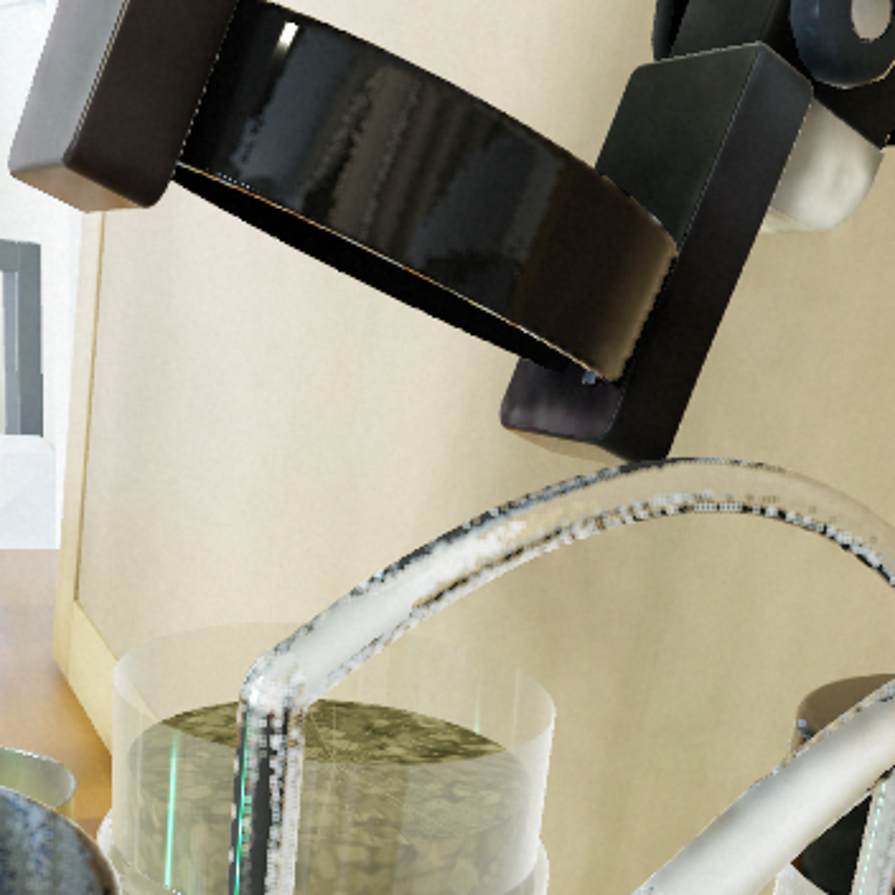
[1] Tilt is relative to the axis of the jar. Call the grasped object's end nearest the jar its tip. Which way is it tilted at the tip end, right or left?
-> left
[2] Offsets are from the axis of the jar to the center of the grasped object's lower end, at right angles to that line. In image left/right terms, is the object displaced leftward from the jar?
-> No
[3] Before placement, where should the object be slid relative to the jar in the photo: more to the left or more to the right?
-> It should be slid more to the left.
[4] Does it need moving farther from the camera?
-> No.
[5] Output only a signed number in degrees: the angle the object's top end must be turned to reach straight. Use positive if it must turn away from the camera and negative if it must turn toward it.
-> -7
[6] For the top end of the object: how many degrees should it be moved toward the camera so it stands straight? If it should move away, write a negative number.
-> +7°
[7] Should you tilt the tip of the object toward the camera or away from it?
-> away
